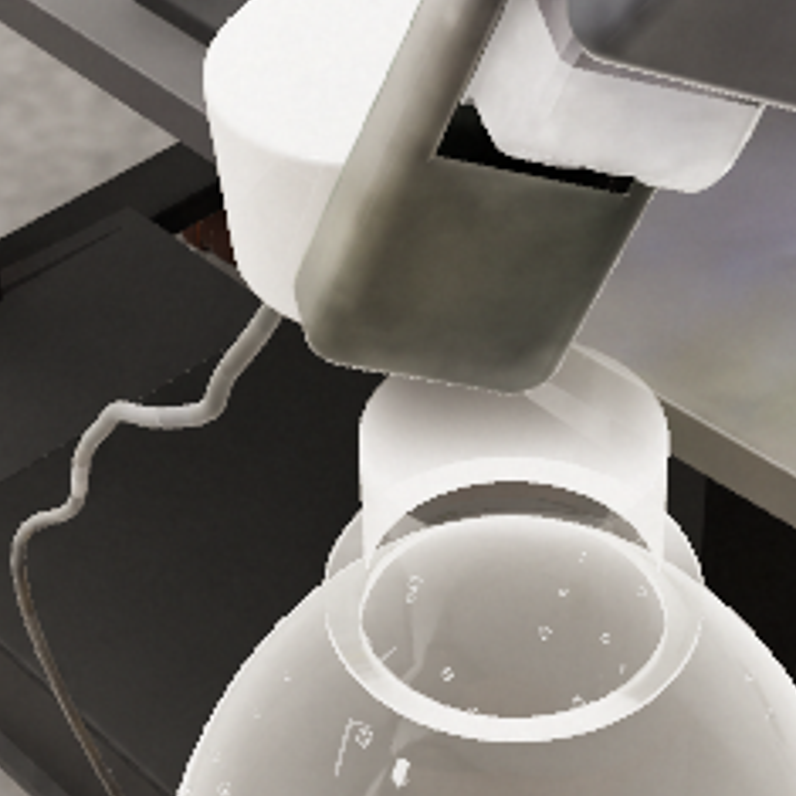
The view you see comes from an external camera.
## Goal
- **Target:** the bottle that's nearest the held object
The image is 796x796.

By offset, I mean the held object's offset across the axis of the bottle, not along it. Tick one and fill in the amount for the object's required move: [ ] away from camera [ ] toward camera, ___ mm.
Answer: Toward camera, 13 mm
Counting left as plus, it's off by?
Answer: 9 mm
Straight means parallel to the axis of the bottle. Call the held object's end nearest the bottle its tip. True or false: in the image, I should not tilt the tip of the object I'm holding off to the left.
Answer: False
